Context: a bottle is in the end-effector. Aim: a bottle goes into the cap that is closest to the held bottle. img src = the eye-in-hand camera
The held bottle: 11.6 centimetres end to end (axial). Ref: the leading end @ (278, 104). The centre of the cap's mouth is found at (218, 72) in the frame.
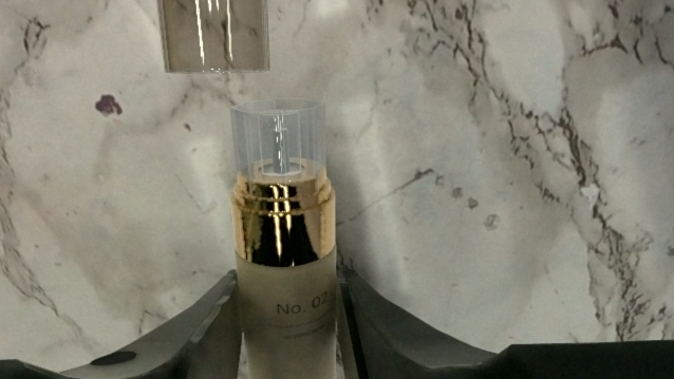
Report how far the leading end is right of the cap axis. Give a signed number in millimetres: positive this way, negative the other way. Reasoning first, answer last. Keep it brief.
Leading end at (278, 104), cap at (218, 72)
Gap along the axis ≈ 9.5 mm
Pushed straight in, it lands at (276, 70)
Its miss has a component of 58.0 px right
Scale that way ≈ 3.32 px/mm
Offset = 58.0 / 3.32 = 17.5 mm
=> +17.5
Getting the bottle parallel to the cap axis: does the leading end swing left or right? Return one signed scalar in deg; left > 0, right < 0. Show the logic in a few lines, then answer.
Leading end at (278, 104)
50 mm back along its center line: (285, 253)
If it were straight, that would be at (282, 259)
The difference has a component of 4.1 px right
At about 2.96 px/mm, that's 4.1 / 2.96 = 1.4 mm
Its rear end leans asin(1.4 / 50) = 2° that way, so its leading end points left
=> -2
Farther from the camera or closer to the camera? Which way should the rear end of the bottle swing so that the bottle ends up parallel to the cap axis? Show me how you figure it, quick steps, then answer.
If it were straight, the bottle would be seen about 93° from end-on
It's seen about 98° from end-on
Its rear end leans 98 - 93 = 5° farther from the camera, so its leading end points closer to the camera
=> Closer
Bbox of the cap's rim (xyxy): [168, 71, 267, 73]
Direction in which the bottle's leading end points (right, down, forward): [-0.03, -0.92, -0.38]
